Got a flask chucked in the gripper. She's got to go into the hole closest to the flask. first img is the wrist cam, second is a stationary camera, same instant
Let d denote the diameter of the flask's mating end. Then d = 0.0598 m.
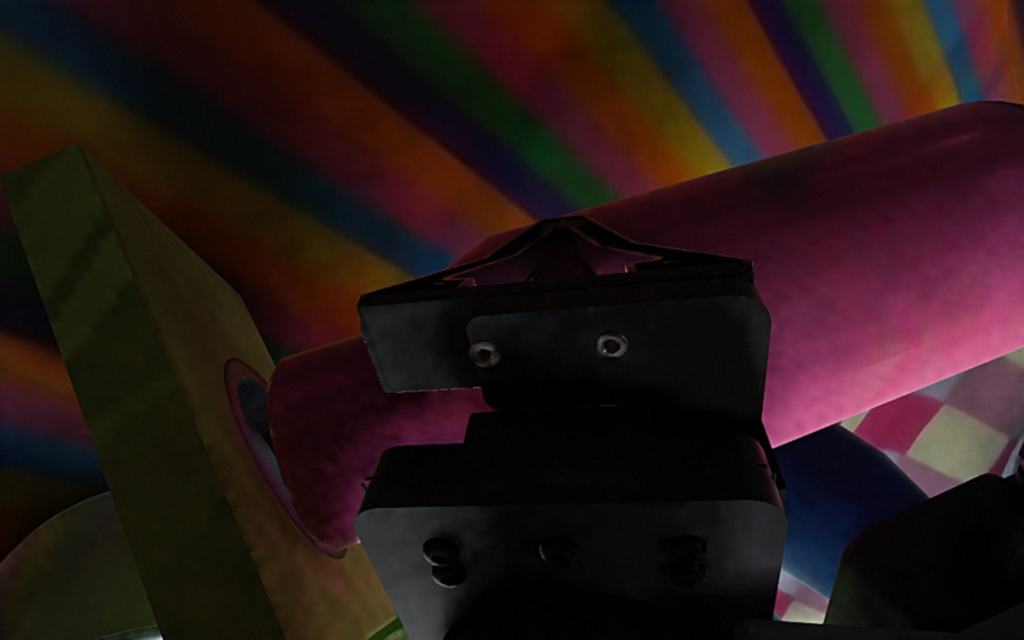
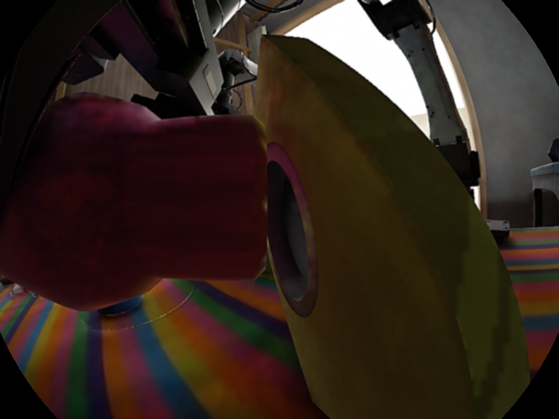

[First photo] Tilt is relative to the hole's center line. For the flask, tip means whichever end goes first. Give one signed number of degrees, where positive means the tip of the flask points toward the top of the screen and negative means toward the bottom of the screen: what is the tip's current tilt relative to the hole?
12
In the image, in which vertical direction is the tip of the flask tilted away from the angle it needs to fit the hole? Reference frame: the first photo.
Up
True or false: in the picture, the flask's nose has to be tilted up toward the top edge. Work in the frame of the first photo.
False
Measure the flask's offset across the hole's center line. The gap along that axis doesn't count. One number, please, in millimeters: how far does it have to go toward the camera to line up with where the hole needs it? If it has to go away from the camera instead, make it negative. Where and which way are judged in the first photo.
-18.5 mm
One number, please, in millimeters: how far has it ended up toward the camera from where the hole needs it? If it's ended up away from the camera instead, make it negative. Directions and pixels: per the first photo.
+18.5 mm
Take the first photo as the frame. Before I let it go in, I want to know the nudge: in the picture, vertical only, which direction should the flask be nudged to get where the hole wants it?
Up
